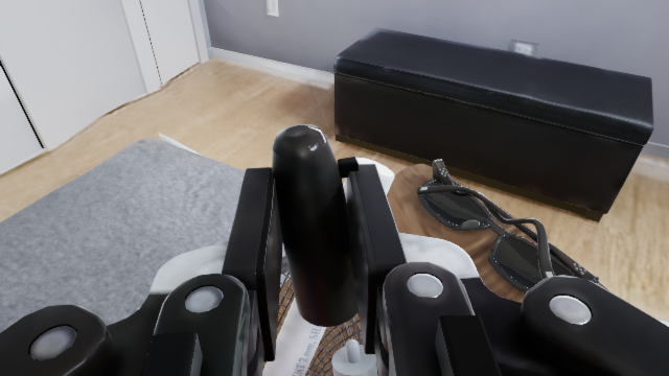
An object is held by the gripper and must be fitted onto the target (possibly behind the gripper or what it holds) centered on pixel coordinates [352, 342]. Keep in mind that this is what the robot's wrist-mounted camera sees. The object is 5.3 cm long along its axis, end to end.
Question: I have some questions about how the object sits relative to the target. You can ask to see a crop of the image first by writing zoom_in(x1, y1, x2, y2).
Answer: zoom_in(230, 176, 430, 376)
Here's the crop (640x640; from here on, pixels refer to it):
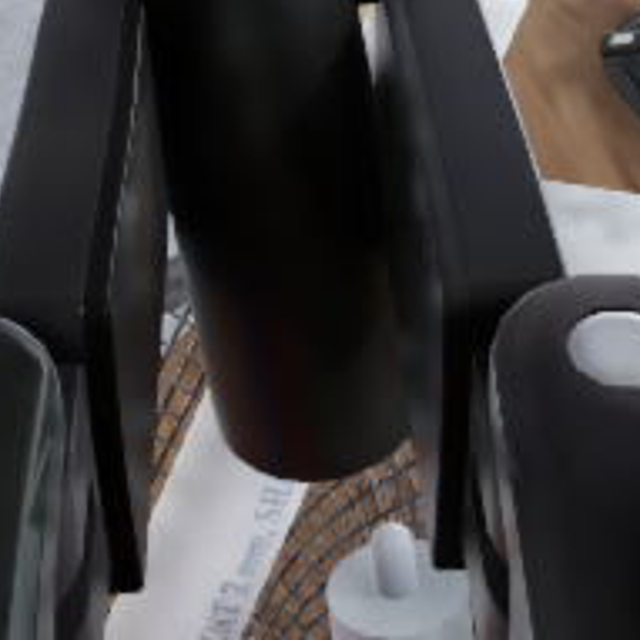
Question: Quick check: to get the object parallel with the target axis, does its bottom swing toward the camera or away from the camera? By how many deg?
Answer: Away, 5°
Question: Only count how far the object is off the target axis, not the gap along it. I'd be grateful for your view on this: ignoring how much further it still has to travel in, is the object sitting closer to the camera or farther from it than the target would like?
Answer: closer
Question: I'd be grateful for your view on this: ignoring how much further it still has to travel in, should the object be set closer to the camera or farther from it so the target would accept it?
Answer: farther
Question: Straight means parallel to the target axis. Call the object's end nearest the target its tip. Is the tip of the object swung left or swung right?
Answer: It's swung right.
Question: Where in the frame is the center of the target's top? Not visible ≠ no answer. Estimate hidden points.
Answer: x=391, y=533
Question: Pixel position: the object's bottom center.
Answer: x=320, y=396
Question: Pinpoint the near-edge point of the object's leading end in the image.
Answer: x=322, y=484
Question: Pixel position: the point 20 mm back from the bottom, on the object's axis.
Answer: x=287, y=223
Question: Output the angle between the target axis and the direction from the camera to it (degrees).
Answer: 32°
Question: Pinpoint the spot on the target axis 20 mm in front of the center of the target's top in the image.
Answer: x=388, y=406
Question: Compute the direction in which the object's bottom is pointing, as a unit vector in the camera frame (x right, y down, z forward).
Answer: [0.13, 0.83, 0.55]
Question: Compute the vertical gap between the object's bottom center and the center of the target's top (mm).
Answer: 23 mm
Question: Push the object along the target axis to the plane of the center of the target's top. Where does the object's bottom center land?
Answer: x=332, y=547
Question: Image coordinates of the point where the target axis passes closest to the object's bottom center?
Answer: x=387, y=382
